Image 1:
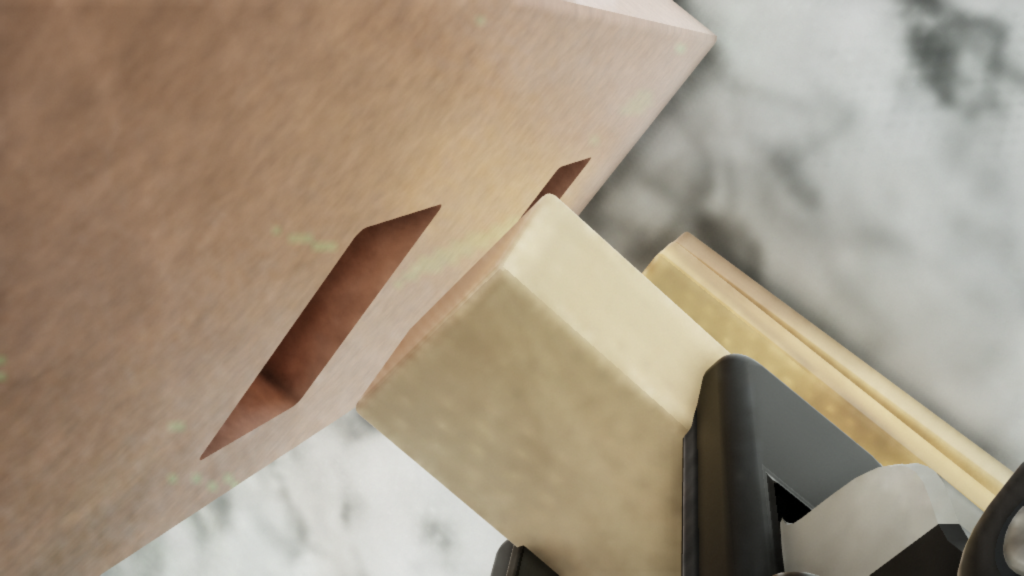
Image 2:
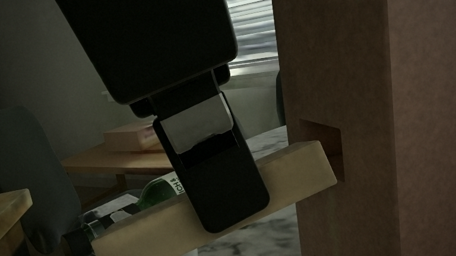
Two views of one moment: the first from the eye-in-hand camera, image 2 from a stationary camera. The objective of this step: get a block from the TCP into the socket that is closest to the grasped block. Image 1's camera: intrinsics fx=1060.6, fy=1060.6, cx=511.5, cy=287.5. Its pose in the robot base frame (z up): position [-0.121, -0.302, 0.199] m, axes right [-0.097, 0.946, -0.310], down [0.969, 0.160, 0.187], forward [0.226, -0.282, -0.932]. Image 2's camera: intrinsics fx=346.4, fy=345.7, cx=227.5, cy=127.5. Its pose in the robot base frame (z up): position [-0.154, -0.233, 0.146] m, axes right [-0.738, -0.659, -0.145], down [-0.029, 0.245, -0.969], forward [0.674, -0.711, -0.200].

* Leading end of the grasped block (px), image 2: [315, 160]
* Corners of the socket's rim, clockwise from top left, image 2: [298, 118], [340, 128], [345, 183], [303, 162]
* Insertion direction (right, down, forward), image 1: [-0.75, -0.65, 0.12]
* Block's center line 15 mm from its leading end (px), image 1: [564, 401]
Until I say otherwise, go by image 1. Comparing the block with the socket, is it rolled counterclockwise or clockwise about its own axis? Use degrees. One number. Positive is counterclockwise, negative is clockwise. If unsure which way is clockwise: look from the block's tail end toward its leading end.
15
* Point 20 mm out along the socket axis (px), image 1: [475, 462]
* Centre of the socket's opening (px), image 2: [319, 147]
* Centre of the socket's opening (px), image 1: [324, 328]
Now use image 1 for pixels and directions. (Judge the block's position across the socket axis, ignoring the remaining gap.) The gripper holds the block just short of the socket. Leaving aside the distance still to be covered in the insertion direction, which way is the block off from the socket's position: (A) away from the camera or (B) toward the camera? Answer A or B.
B
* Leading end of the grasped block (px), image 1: [448, 300]
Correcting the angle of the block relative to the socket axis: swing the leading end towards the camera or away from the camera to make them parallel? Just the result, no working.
Away
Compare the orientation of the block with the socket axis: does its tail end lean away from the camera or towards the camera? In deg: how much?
14 degrees away
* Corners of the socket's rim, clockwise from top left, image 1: [360, 229], [444, 203], [297, 403], [195, 463]
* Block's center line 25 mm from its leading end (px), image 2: [250, 189]
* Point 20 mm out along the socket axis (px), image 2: [271, 159]
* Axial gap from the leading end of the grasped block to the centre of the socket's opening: 8.2 mm
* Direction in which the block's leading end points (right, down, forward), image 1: [-0.74, -0.66, -0.13]
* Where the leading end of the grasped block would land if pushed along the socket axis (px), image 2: [336, 155]
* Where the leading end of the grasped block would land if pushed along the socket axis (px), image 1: [385, 245]
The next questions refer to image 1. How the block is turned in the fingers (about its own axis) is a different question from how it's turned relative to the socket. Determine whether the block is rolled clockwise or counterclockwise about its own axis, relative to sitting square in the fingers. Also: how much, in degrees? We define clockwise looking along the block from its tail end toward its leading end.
12 degrees counterclockwise
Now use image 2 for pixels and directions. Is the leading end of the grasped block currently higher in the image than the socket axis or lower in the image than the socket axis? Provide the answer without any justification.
Lower
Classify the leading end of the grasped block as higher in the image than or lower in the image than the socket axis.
Lower
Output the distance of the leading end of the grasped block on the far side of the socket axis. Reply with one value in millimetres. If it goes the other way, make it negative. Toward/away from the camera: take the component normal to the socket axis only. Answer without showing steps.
-10.1
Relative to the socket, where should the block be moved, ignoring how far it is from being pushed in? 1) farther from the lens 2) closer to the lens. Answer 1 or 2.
1
